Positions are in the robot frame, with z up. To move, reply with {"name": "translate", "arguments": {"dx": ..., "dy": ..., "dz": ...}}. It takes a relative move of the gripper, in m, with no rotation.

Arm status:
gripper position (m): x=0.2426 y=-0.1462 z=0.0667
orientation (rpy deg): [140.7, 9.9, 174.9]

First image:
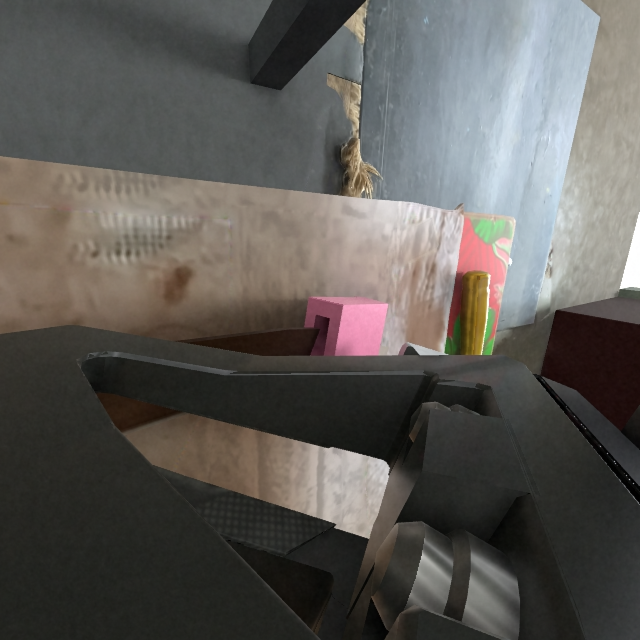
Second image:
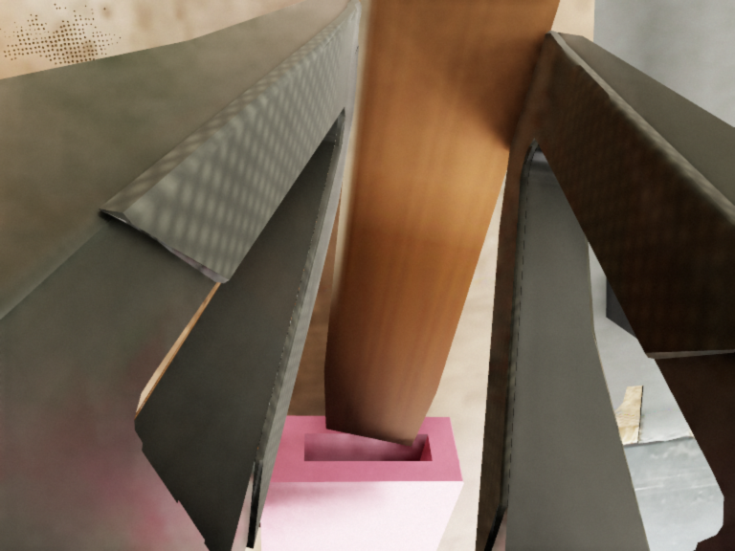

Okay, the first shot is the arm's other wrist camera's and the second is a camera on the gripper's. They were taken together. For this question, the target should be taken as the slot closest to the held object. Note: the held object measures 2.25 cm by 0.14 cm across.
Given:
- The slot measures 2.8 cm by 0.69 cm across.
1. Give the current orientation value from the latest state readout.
[140.7, 9.9, 174.9]
